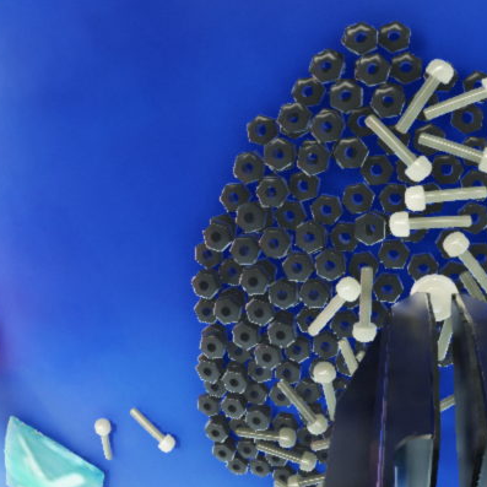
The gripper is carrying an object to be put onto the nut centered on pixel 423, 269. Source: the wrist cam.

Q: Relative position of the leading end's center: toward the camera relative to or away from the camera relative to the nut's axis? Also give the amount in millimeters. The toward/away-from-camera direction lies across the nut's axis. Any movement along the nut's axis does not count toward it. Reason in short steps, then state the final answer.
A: Leading end at x=434, y=296, nut at x=423, y=269
Gap along the axis ≈ 12.7 mm
Pushed straight on, it lands at x=432, y=280
Its miss has a component of 11.7 px away from the camera
Scale that way ≈ 3.61 px/mm
Offset = 11.7 / 3.61 = 3.2 mm
Final answer: 3.2 mm away

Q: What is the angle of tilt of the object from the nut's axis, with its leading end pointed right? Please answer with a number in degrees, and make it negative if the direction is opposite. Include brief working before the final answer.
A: Leading end at x=434, y=296
10 mm back along its center line: x=437, y=314
If it were straight, that would be at x=436, y=312
The difference has a component of 0.8 px right
At about 4.55 px/mm, that's 0.8 / 4.55 = 0.2 mm
Its back end leans asin(0.2 / 10) = 1° that way, so its leading end points left
Final answer: -1

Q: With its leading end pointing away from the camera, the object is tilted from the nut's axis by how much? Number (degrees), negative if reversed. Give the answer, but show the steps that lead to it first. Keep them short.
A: If it were straight, the object would be seen about 20° from end-on
It's seen about 23° from end-on
Its back end leans 23 - 20 = 3° away from the camera, so its leading end points toward the camera
Final answer: -3

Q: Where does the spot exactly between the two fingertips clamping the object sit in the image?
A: x=435, y=306

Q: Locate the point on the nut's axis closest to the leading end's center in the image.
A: x=424, y=284

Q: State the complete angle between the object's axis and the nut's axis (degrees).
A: 3
